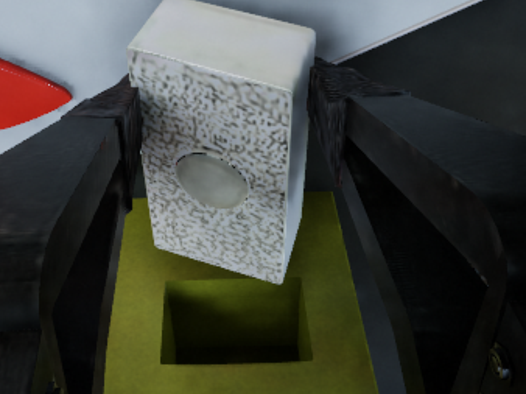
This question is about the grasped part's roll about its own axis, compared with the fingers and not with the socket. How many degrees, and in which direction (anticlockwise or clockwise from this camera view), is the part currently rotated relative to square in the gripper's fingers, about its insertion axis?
23°, clockwise
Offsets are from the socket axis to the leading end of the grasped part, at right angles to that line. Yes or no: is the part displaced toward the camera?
No
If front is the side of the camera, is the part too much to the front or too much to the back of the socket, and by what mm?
Too much to the back, 19.5 mm.
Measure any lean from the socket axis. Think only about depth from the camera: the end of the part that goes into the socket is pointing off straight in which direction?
Away from the camera
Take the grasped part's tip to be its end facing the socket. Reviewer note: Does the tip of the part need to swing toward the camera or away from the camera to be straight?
The tip needs to swing 2° toward the camera.
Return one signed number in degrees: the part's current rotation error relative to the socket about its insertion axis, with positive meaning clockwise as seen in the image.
21
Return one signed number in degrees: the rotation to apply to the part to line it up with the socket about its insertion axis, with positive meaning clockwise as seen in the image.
-21
